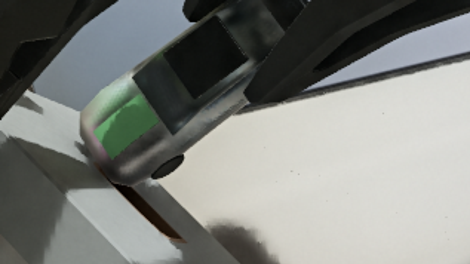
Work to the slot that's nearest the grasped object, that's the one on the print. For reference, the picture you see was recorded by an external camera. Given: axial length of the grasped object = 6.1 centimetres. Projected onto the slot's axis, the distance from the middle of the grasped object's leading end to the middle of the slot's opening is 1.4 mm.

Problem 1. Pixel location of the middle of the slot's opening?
(137, 201)

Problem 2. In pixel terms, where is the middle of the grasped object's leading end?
(96, 158)

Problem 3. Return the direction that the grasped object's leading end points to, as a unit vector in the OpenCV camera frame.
[-0.80, 0.59, 0.01]

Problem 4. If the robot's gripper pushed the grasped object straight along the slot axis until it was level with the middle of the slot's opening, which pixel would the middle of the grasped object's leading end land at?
(92, 162)

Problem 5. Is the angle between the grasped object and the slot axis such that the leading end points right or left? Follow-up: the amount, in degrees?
12° left

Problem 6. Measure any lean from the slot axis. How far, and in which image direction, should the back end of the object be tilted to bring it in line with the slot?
12° to the left

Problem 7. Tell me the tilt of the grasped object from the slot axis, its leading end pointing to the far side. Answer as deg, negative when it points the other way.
-1

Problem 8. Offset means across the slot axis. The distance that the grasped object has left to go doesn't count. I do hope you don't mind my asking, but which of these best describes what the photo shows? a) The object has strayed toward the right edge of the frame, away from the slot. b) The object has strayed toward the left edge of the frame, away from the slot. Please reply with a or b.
b
